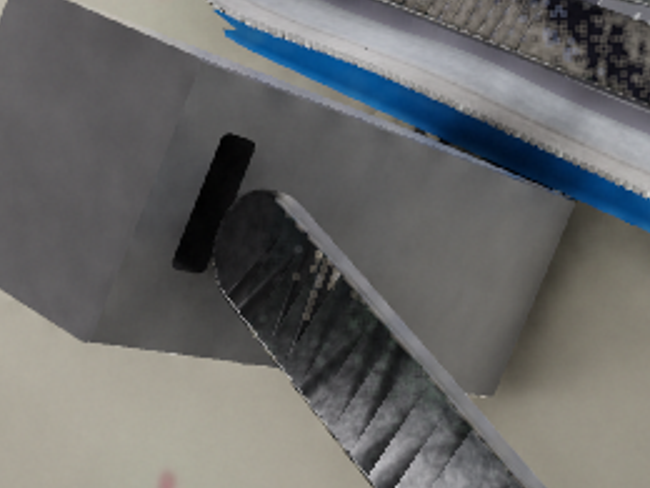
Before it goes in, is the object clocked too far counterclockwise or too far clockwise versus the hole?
counterclockwise
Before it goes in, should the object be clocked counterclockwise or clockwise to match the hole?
clockwise
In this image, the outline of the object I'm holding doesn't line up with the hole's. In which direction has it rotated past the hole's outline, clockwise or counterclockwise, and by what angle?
Counterclockwise, 3°.
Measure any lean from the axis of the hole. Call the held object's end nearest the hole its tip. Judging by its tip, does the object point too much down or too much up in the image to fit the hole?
up
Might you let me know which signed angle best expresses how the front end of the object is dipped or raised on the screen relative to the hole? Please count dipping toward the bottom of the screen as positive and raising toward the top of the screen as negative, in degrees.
-16°
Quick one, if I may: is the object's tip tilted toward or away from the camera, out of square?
Away
